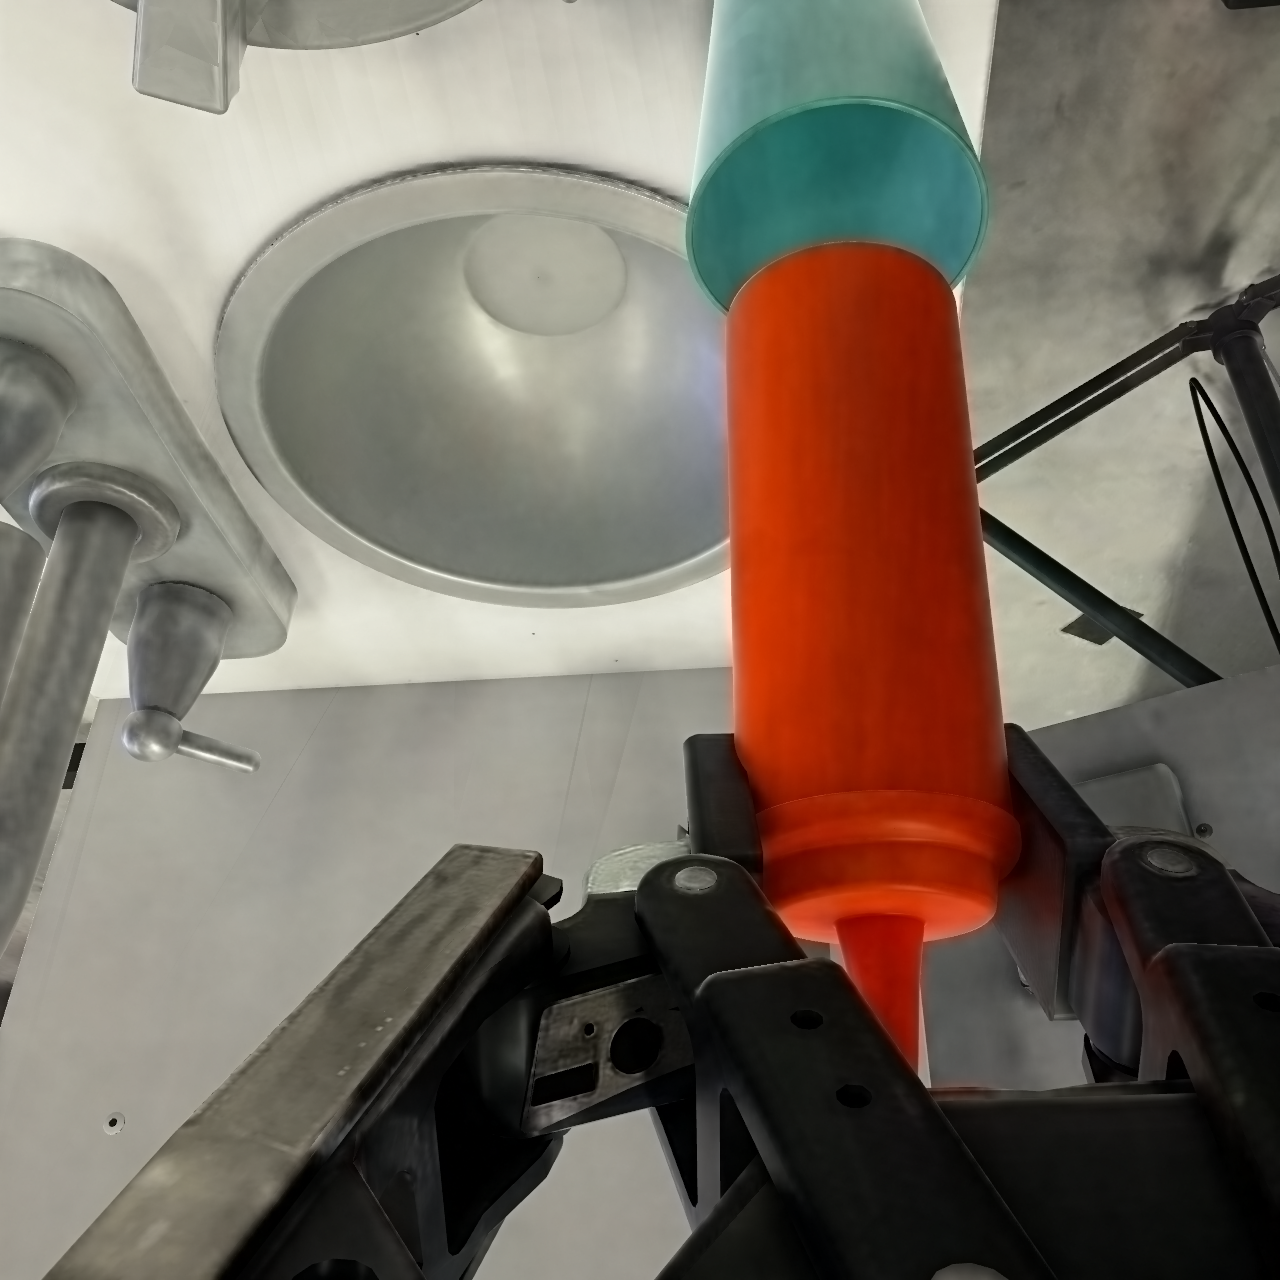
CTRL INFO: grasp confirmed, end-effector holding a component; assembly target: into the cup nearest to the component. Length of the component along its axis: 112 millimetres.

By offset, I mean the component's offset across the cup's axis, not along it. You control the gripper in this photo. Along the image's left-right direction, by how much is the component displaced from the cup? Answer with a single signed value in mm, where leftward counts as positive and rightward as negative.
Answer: +0.8 mm
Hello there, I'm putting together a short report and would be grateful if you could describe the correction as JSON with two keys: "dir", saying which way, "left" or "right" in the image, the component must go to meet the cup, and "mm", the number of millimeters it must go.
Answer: {"dir": "right", "mm": 0.8}
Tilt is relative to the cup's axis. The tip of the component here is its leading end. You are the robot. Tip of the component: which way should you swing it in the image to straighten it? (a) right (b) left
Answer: b
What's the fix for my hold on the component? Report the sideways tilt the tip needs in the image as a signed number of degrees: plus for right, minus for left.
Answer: -2°
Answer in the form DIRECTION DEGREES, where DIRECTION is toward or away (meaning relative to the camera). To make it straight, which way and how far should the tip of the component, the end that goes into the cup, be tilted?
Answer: away 6
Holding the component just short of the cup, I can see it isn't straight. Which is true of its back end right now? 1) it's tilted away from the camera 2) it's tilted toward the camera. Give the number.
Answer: 1
